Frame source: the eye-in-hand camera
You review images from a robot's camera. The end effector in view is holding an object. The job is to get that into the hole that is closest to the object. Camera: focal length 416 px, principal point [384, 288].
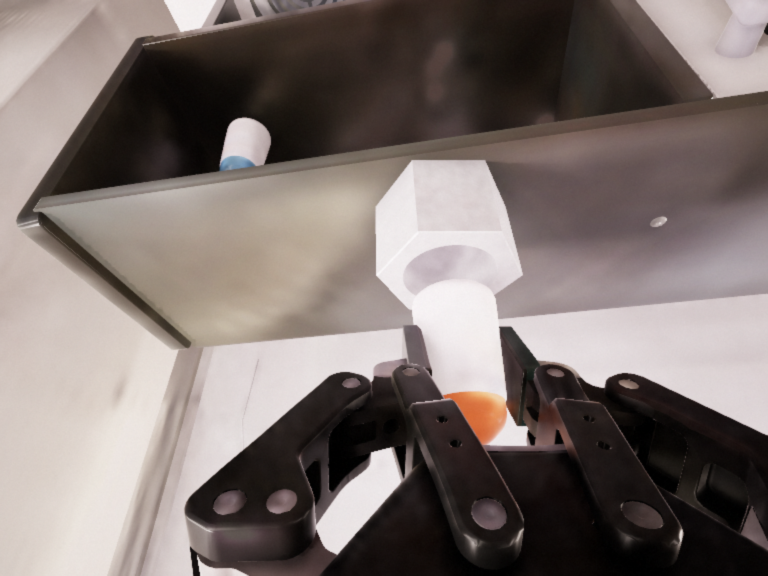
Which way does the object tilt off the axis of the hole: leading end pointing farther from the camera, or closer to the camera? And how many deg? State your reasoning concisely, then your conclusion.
If it were straight, the object would be seen about 57° from end-on
It's seen about 58° from end-on
Its rear end leans 58 - 57 = 1° farther from the camera, so its leading end points closer to the camera
Final answer: 1° closer

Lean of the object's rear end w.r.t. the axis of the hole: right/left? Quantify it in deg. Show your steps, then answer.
Leading end at [452, 299]
50 mm back along its center line: [467, 417]
If it were straight, that would be at [467, 416]
The difference has a component of 0.7 px left
At about 2.83 px/mm, that's 0.7 / 2.83 = 0.2 mm
Its rear end leans asin(0.2 / 50) = 0° that way
Final answer: 0°

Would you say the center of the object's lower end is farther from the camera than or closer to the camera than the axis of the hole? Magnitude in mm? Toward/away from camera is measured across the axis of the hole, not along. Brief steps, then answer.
Leading end at [452, 299], hole at [449, 275]
Gap along the axis ≈ 7.4 mm
Pushed straight in, it lands at [450, 285]
Its miss has a component of 9.5 px farther from the camera
Scale that way ≈ 1.35 px/mm
Offset = 9.5 / 1.35 = 7.0 mm
Final answer: 7.0 mm farther
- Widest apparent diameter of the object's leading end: 80 px
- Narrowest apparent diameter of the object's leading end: 41 px
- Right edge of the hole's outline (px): [497, 269]
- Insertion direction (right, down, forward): [-0.01, -0.82, 0.58]
